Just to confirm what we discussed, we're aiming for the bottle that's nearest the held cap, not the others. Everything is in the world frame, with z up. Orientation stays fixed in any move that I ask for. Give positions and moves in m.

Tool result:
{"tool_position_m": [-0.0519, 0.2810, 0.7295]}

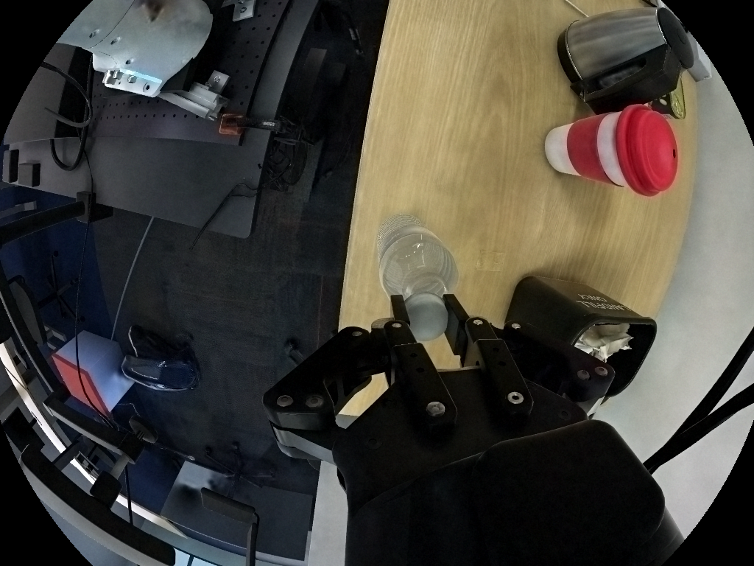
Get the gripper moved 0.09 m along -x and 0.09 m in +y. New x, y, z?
[-0.1419, 0.3710, 0.7295]

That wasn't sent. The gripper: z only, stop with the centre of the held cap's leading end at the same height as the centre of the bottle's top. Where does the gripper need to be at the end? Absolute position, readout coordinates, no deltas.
[-0.0519, 0.2810, 0.7100]
